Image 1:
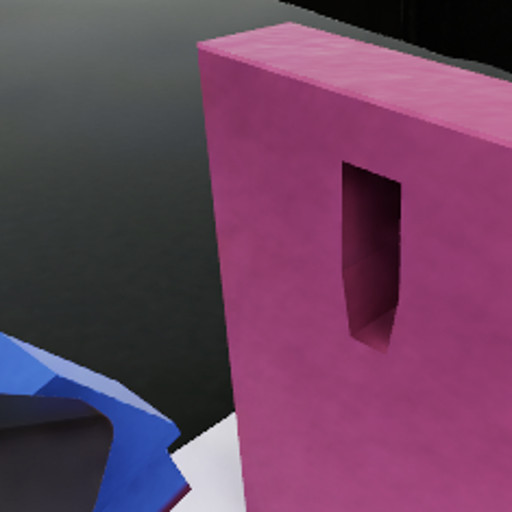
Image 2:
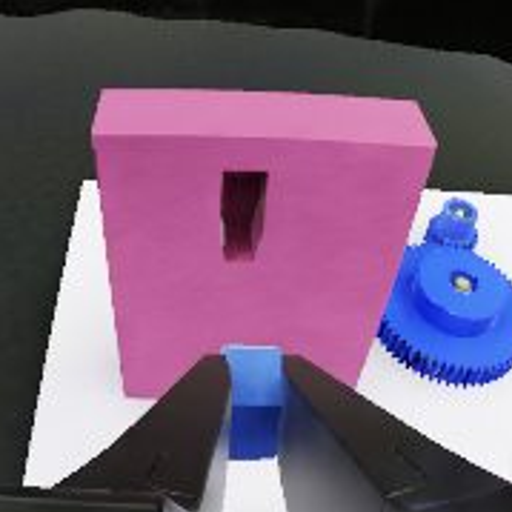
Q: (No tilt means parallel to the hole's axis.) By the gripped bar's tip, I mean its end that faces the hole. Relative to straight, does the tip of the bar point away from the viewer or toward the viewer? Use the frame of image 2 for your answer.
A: toward
